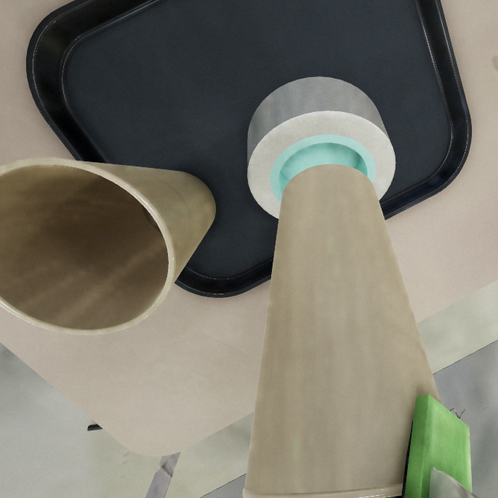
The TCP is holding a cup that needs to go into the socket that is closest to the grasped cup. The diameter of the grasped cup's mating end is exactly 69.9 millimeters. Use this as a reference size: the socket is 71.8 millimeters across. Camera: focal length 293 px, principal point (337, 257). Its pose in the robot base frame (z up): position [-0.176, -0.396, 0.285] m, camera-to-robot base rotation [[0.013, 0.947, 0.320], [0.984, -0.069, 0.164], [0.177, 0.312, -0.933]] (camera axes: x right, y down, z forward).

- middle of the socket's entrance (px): (323, 181)
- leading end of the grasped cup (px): (329, 199)
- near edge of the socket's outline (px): (316, 143)
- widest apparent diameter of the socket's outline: 90 px
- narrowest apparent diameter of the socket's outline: 67 px
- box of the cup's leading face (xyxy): [283, 162, 374, 227]
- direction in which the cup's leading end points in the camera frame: [-0.07, -0.84, 0.54]
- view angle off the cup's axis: 46°
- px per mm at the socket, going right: 1.2
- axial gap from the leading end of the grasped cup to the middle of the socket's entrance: 33 mm
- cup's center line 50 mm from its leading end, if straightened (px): (340, 258)
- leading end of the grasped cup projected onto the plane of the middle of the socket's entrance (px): (323, 167)
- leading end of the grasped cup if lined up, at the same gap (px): (329, 211)
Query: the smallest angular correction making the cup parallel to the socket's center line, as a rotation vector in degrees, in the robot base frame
[-4, 0, 3]
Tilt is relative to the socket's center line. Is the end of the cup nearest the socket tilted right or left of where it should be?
right
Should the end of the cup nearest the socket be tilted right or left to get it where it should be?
left
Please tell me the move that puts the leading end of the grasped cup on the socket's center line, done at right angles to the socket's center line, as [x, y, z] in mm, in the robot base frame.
[10.6, 1.4, -8.6]
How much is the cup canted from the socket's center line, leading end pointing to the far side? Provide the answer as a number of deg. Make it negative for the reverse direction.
1
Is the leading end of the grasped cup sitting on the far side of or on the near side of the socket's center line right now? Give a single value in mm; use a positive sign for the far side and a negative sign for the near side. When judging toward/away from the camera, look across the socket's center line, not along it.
-14
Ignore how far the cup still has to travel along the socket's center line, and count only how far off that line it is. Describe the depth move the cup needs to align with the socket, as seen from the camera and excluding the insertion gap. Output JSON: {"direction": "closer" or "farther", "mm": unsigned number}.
{"direction": "farther", "mm": 14}
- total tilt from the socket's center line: 5°
